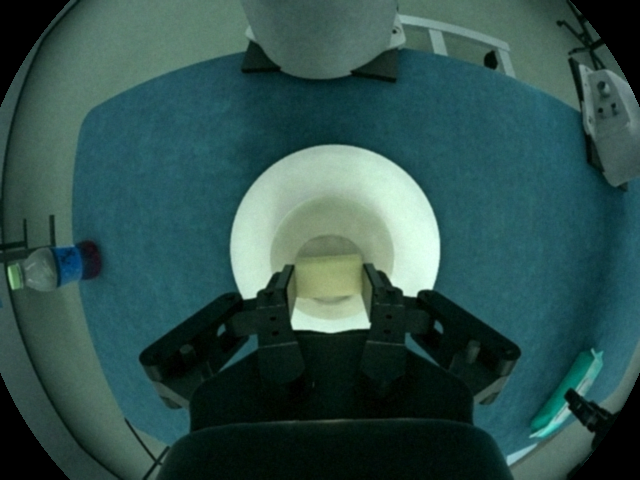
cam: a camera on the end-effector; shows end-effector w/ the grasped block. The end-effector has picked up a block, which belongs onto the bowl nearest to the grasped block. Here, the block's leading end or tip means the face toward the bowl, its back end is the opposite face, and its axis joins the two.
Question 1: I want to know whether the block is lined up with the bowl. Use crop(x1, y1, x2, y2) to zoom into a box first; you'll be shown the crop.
crop(260, 210, 400, 350)
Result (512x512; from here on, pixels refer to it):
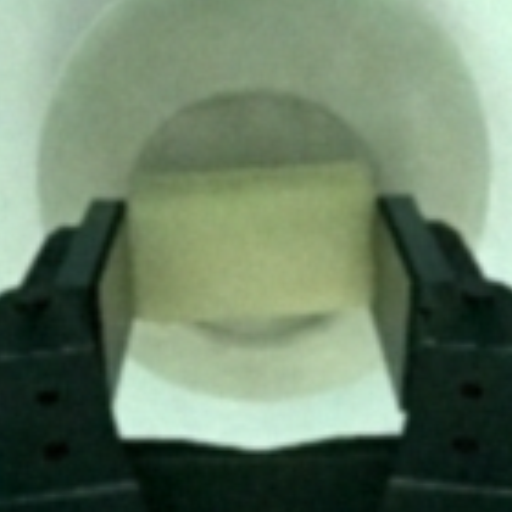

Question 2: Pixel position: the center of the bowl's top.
(253, 220)

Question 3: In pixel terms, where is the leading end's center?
(251, 228)

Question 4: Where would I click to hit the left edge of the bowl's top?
(125, 217)

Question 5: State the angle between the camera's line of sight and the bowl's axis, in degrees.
13.5°

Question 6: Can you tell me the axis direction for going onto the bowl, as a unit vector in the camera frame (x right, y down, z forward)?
[0.09, -0.10, 0.99]

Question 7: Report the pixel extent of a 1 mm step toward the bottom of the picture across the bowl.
5.1

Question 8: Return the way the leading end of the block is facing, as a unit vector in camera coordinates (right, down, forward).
[0.02, -0.20, 0.98]

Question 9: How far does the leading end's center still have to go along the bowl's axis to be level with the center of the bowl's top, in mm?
Hard to tell when looking along the axis: about 0 to 8 mm. A look from the side would settle it.

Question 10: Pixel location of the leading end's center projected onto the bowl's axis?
(252, 227)

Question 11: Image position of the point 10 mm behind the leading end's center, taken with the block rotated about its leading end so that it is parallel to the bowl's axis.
(248, 242)

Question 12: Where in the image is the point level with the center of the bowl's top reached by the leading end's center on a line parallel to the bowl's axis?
(252, 222)

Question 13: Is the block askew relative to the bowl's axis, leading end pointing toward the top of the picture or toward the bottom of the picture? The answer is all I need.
Up

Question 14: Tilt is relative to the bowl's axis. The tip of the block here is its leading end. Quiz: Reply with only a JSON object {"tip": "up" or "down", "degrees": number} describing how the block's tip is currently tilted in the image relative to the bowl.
{"tip": "up", "degrees": 5.5}

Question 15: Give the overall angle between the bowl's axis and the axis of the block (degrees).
6.7°
